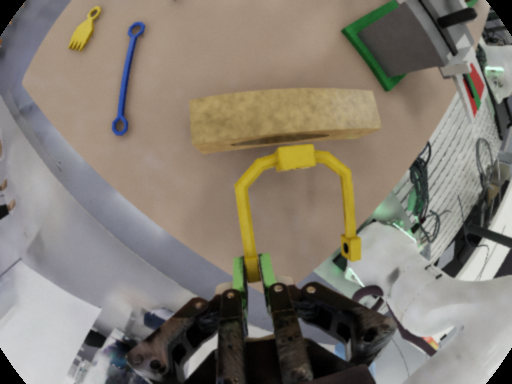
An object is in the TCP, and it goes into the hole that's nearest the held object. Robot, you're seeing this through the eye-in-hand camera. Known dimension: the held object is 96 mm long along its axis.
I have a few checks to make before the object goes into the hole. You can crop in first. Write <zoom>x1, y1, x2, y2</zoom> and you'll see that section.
<zoom>200, 90, 410, 300</zoom>
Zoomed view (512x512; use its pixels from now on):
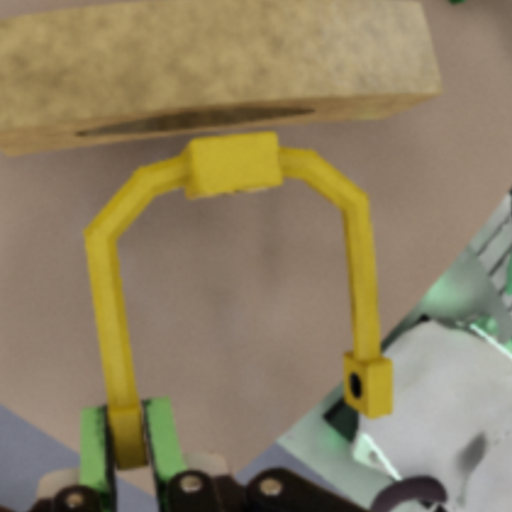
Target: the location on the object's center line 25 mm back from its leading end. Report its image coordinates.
(236, 221)
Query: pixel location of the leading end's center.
(225, 141)
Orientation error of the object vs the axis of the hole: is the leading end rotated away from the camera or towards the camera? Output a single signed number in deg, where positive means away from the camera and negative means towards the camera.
-1
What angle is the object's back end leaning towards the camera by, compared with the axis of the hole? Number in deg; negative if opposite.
-1
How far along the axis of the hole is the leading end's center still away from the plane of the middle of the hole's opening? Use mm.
10 mm
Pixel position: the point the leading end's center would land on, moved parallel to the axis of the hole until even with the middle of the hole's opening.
(220, 109)
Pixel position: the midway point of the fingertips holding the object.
(127, 430)
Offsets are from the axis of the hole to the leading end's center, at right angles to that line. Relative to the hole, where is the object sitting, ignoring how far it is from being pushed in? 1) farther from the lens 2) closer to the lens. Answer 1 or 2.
2
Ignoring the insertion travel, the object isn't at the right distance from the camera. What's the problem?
It's too close to the camera.
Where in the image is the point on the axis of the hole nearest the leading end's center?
(204, 150)
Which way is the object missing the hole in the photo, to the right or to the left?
It's missing it to the right.
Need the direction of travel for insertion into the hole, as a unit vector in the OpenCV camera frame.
[-0.13, -0.99, -0.02]
